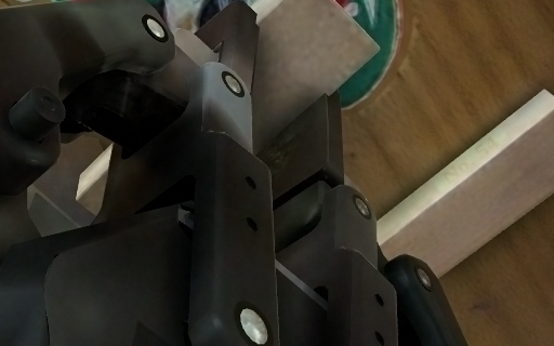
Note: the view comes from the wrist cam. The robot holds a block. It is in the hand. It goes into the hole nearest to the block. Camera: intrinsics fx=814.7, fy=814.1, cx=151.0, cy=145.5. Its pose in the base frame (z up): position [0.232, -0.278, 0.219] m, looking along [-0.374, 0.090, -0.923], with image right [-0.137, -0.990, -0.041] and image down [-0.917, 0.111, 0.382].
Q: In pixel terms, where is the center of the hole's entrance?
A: [68, 238]
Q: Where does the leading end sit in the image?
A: [113, 217]
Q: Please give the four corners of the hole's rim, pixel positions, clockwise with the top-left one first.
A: [36, 191], [109, 254], [103, 287], [24, 220]
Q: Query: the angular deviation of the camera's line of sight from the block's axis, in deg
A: 68°
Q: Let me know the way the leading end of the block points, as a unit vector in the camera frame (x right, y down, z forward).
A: [-0.69, 0.67, 0.28]
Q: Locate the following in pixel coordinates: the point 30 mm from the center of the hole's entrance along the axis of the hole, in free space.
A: [147, 165]
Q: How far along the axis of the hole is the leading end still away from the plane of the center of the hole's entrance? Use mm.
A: 16 mm
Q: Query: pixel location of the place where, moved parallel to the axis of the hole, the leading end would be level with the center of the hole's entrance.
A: [72, 254]
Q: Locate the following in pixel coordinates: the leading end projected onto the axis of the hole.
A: [108, 201]
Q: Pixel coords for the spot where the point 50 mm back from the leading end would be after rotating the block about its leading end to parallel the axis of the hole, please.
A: [259, 84]
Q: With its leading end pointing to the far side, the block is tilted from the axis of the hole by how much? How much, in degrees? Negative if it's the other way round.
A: -1
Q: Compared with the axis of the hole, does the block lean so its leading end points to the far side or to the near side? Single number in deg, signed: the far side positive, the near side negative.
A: -1
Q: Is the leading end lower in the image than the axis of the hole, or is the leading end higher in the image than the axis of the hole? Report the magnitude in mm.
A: lower, 4 mm
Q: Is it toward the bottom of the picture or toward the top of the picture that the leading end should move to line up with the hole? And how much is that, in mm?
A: up, 4 mm
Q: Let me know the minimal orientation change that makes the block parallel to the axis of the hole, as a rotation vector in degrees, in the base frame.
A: [-1, -1, -1]
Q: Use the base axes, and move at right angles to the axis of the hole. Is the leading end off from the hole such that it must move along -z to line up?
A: yes
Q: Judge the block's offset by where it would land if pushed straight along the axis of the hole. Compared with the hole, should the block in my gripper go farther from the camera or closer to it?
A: It should go farther from the camera.
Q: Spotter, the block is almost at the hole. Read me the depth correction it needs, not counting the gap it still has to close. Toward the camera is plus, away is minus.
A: -5 mm
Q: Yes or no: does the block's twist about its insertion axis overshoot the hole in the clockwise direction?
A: No
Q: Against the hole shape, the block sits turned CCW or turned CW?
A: CCW
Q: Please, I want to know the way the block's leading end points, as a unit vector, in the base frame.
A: [-0.62, 0.78, 0.02]
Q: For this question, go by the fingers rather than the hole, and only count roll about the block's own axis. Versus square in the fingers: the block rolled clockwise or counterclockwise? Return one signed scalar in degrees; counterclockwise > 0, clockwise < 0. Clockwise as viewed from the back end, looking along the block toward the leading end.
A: -2
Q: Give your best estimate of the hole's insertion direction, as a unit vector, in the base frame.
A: [-0.61, 0.79, 0.00]
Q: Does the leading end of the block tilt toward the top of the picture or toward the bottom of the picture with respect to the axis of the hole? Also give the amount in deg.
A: down, 1°
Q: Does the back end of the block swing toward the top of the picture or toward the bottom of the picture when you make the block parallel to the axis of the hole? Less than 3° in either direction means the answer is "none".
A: none
